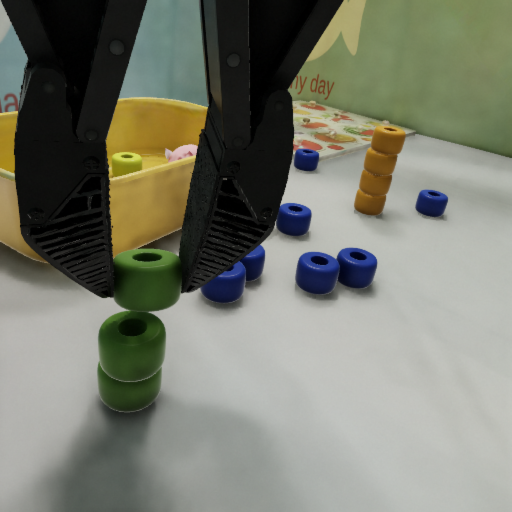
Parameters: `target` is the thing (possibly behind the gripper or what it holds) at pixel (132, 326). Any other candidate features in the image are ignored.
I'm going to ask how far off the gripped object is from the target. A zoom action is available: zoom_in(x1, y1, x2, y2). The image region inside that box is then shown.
zoom_in(80, 220, 250, 390)
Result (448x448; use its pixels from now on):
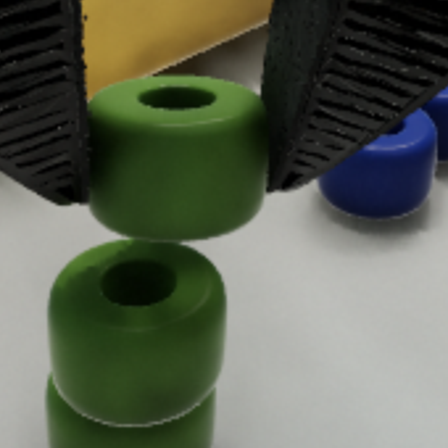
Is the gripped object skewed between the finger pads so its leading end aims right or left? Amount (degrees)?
0 deg
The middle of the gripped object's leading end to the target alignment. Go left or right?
Left
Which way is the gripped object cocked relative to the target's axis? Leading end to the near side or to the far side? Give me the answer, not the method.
Near side
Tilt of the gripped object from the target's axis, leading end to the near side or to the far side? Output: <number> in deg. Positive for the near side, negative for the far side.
12
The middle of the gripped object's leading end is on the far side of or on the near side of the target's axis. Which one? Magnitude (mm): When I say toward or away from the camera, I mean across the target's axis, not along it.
3.9 mm to the far side
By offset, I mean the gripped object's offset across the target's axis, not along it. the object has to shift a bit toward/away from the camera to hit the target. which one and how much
toward, 3.9 mm
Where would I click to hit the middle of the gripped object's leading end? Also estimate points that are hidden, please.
(177, 211)
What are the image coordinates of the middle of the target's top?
(138, 281)
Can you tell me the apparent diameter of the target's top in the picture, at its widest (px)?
167
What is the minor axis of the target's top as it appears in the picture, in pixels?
100
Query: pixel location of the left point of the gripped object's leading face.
(89, 214)
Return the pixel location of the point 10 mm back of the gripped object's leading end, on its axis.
(177, 152)
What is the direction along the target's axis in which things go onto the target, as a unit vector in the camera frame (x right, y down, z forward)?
[-0.12, 0.87, 0.48]
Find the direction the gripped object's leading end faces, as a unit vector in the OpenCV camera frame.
[-0.07, 0.95, 0.30]
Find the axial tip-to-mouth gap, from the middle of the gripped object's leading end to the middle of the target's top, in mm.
10.6
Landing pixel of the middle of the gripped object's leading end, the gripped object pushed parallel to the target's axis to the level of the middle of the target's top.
(176, 265)
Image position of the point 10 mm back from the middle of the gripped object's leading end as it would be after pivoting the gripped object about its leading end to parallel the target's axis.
(177, 158)
